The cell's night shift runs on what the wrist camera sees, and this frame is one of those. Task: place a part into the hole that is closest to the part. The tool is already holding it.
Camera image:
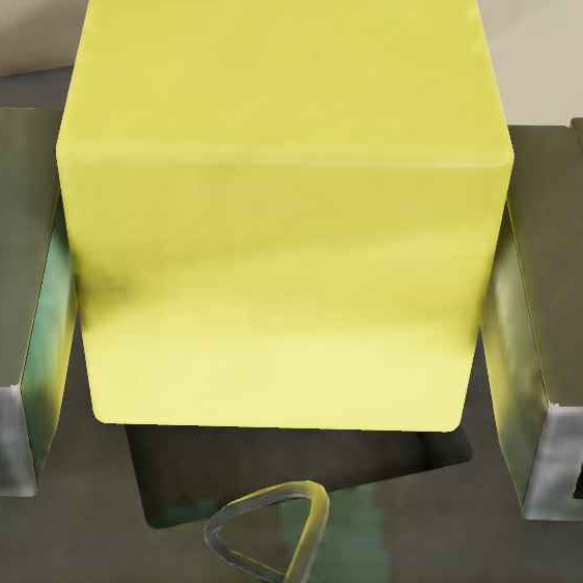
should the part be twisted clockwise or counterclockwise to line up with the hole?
counterclockwise
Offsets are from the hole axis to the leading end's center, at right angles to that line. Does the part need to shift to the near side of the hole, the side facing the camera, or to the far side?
far
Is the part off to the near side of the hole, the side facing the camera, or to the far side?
near
